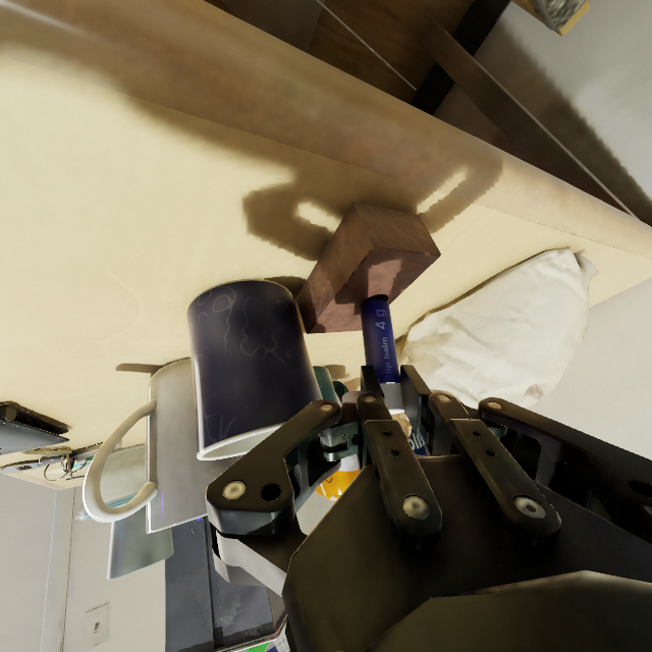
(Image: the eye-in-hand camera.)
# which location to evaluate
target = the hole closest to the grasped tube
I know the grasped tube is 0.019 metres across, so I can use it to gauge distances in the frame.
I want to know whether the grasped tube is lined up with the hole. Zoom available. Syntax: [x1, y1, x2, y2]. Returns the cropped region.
[320, 290, 480, 450]
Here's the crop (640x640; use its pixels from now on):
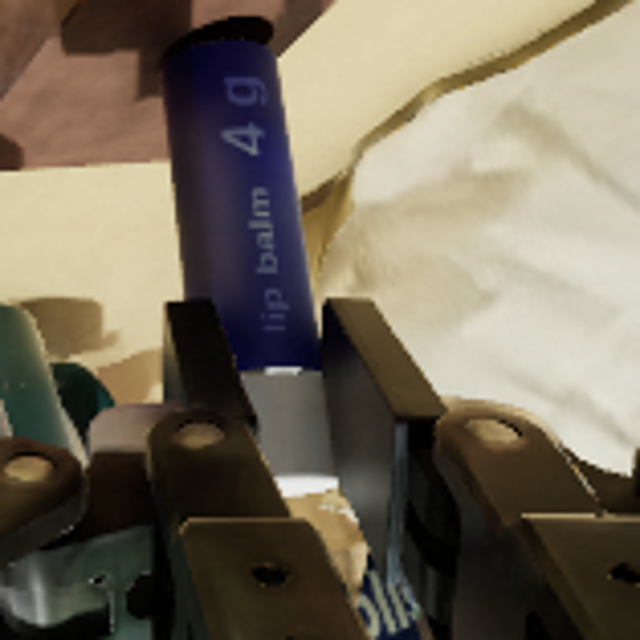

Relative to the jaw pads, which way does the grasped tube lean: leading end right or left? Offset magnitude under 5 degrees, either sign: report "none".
none

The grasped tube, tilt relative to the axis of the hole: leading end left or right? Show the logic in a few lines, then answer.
Leading end at [218, 65]
50 mm back along its center line: [256, 369]
If it were straight, that would be at [337, 354]
The difference has a component of 79.8 px left
At about 6.94 px/mm, that's 79.8 / 6.94 = 11.5 mm
Its tail end leans asin(11.5 / 50) = 13° that way, so its leading end points right
Answer: Right
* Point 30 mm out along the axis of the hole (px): [282, 213]
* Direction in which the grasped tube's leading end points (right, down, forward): [-0.05, -0.91, 0.40]
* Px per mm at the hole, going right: 6.2
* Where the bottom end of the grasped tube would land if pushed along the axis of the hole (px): [212, 50]
